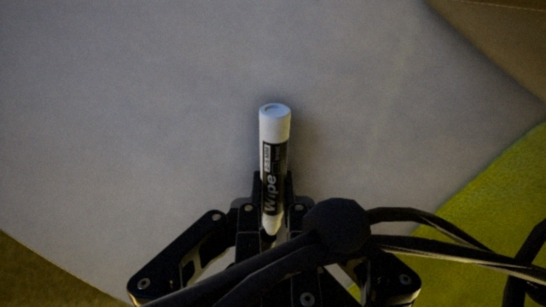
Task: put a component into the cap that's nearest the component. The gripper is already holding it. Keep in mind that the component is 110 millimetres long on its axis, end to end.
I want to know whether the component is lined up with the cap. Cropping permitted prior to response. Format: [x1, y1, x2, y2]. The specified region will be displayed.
[210, 190, 310, 290]
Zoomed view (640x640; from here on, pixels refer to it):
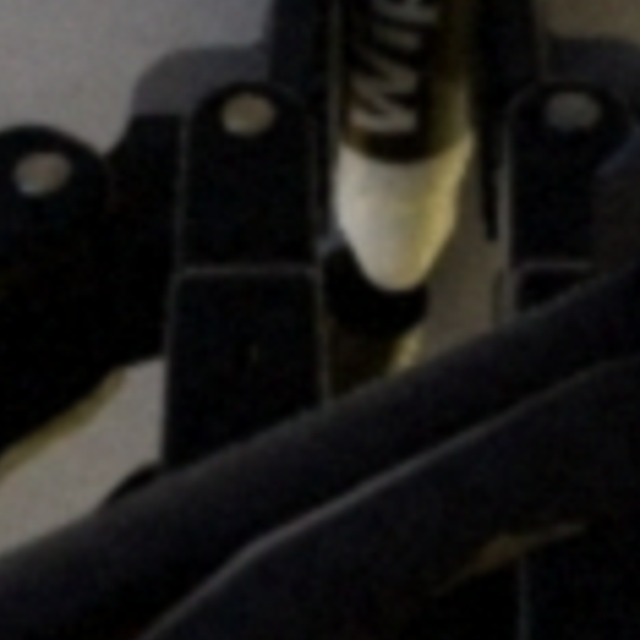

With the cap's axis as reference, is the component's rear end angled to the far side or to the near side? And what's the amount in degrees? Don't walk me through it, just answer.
Near side, 10°

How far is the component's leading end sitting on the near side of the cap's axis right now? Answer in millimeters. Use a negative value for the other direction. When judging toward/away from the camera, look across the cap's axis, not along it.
-2.7

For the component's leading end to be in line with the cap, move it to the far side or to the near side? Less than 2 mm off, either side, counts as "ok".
Near side

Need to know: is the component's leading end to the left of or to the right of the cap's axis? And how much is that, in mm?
Right, 1.3 mm
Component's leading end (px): [395, 263]
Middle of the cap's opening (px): [372, 290]
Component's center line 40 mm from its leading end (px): [402, 37]
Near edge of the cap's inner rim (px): [355, 331]
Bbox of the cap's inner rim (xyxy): [317, 246, 428, 337]
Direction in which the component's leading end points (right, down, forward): [-0.02, 0.81, 0.59]
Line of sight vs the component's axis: 38°
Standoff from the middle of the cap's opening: 3.1 mm
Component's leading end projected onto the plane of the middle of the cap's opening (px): [388, 280]
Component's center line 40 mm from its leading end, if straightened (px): [496, 27]
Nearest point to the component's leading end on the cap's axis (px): [379, 273]
